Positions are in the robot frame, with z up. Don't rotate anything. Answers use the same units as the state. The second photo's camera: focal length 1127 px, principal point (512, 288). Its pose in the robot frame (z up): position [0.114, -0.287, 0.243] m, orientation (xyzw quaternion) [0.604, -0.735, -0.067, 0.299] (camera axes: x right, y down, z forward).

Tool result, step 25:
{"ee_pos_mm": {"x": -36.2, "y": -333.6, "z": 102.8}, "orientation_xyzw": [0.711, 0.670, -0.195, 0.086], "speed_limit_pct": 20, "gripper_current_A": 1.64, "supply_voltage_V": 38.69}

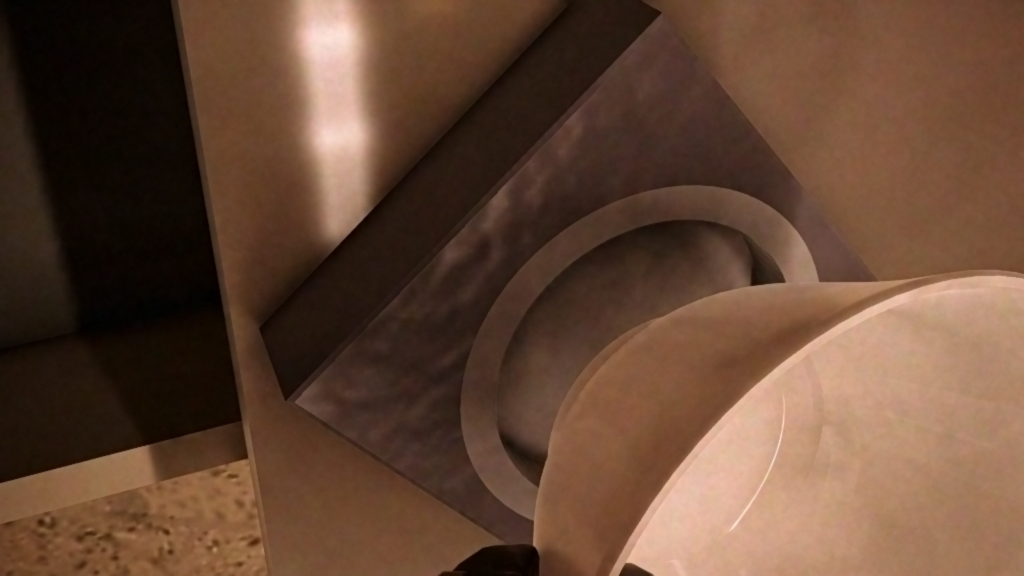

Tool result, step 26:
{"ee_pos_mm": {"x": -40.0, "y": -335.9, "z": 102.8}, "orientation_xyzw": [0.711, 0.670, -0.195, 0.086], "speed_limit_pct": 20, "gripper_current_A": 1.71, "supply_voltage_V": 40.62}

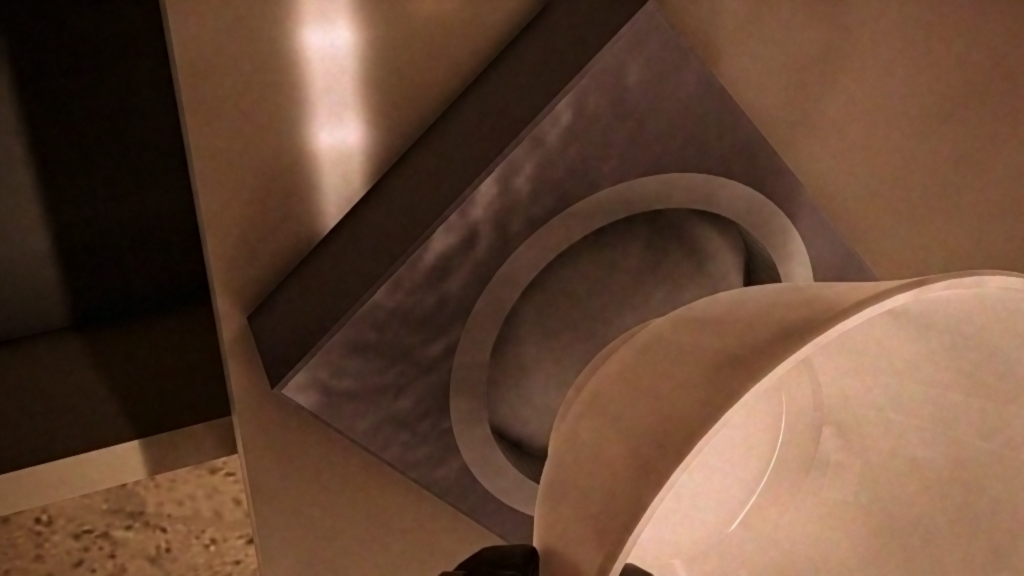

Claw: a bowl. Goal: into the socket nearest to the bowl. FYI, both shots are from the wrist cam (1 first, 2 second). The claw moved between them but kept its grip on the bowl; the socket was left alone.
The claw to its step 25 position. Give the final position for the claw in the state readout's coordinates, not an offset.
{"x": -36.2, "y": -333.6, "z": 102.8}

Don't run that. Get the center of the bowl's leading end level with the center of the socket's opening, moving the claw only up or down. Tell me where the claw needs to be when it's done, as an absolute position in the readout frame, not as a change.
{"x": -40.0, "y": -335.9, "z": 70.1}

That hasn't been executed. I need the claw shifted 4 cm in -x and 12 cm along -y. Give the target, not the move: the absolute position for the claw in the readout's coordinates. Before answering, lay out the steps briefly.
Now at {"x": -40.0, "y": -335.9, "z": 102.8}
Move by {"x": -40.0, "y": -120.0, "z": 0.0}
x: -40.0 - 40.0 = -80.0
y: -335.9 - 120.0 = -455.9
z: 102.8 + 0.0 = 102.8
So: {"x": -80.0, "y": -455.9, "z": 102.8}
